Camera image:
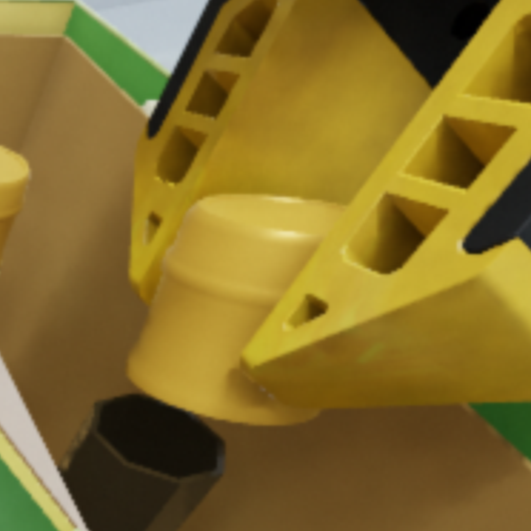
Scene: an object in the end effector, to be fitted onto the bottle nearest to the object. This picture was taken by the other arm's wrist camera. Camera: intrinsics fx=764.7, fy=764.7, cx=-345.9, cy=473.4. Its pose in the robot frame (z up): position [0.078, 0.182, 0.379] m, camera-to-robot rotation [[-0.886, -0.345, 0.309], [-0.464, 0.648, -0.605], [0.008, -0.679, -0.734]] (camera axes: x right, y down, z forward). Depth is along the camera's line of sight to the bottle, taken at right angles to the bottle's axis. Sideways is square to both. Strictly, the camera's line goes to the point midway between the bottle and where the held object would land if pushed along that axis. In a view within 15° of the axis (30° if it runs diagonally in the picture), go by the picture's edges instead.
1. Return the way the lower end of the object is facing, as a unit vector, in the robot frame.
[-0.12, 0.22, -0.97]
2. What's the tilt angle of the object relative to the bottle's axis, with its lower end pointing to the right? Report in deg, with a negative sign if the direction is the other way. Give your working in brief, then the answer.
Lower end at x=218, y=384
30 mm back along its center line: x=284, y=235
If it were straight, that would be at x=312, y=253
The difference has a component of 34.9 px to the left
At about 6.61 px/mm, that's 34.9 / 6.61 = 5.3 mm
Its rear end leans asin(5.3 / 30) = 10° that way, so its lower end points to the right
Answer: +10
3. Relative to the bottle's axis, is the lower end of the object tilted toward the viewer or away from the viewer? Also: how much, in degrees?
10° toward
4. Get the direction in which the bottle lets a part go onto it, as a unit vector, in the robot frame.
[0.00, 0.00, -1.00]
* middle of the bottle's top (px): x=158, y=435
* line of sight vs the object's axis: 69°
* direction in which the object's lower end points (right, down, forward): [0.00, 0.84, 0.54]
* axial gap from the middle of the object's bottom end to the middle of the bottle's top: 14.7 mm
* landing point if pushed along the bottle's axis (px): x=181, y=436
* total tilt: 14°
